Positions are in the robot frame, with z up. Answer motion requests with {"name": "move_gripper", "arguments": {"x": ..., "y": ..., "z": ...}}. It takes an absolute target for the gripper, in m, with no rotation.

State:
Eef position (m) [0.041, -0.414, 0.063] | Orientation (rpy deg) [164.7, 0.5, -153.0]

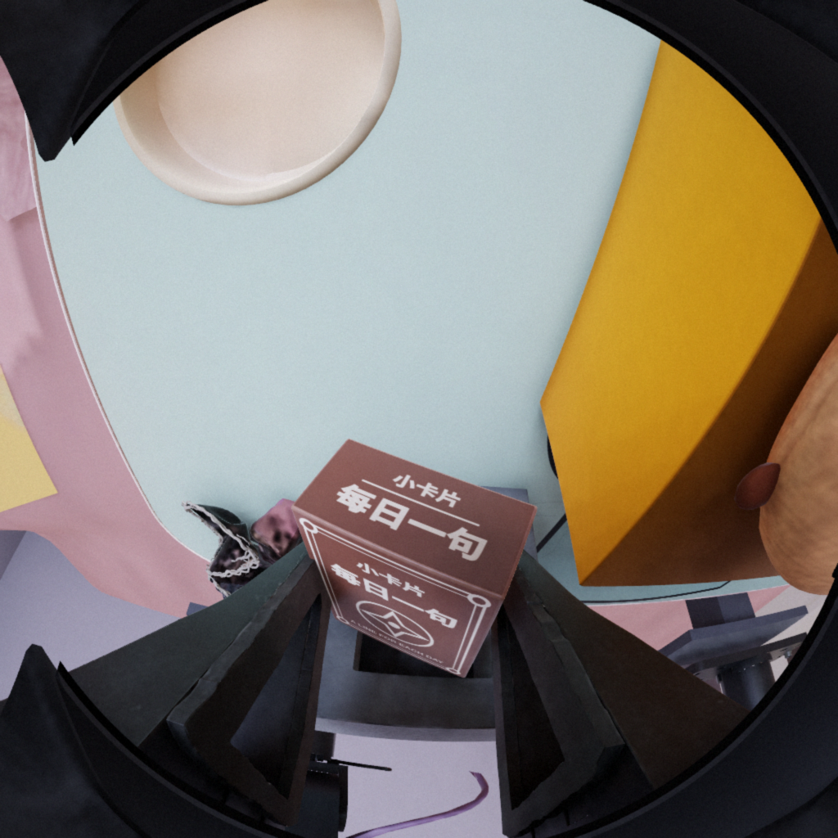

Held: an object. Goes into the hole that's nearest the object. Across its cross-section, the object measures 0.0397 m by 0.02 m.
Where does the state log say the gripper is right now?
[0.041, -0.414, 0.063]
